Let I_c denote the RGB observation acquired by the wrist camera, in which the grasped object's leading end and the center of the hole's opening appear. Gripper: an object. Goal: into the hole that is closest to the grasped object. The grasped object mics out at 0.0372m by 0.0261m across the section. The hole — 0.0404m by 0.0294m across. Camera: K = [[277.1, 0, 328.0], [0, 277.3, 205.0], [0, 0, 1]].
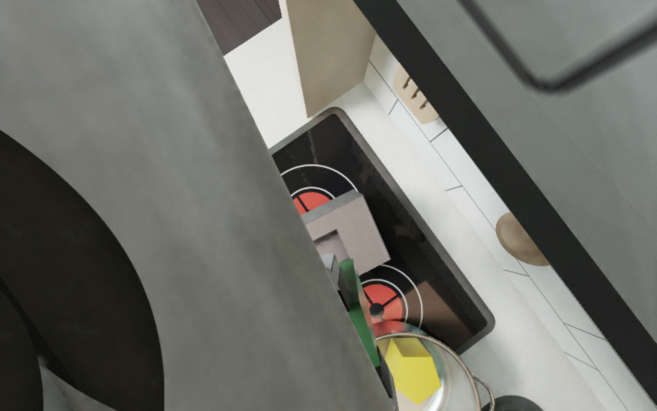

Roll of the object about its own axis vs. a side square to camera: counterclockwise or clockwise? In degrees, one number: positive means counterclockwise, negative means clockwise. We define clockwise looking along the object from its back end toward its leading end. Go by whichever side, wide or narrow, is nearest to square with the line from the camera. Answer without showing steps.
+23

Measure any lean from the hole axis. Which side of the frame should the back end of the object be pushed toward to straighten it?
Right

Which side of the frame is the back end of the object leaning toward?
Left

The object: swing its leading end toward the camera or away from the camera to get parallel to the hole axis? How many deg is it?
5° toward

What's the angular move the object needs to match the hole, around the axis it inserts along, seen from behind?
7 degrees counterclockwise

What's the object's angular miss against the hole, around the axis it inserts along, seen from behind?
7 degrees clockwise

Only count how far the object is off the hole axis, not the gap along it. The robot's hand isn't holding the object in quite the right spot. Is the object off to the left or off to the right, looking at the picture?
It's off to the left.

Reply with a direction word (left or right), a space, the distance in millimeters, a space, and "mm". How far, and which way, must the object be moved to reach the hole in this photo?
right 4.6 mm

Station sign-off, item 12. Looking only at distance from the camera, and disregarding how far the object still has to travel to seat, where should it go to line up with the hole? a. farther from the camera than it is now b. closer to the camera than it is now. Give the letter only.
a

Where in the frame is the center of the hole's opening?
(320, 258)

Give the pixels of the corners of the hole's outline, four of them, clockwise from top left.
(285, 254), (336, 228), (352, 262), (303, 287)

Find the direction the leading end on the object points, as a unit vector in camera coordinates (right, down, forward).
[0.03, -0.19, 0.98]

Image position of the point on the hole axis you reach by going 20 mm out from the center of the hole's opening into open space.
(324, 270)

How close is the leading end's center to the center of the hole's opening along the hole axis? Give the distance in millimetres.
68.4 mm

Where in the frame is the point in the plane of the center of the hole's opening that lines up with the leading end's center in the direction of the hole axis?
(308, 245)

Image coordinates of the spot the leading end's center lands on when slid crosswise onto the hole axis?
(340, 313)
